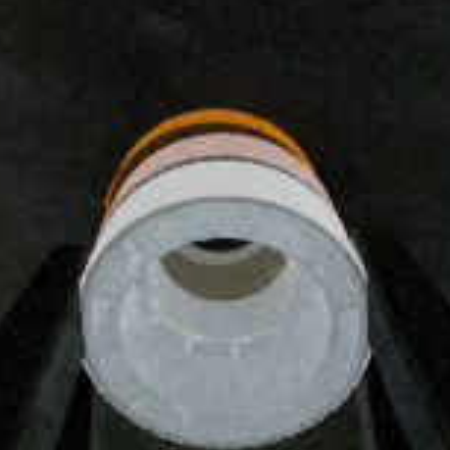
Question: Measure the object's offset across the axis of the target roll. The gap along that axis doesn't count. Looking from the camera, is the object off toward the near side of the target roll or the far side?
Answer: Near side

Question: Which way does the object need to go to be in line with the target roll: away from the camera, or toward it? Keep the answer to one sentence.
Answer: It needs to go away from the camera.
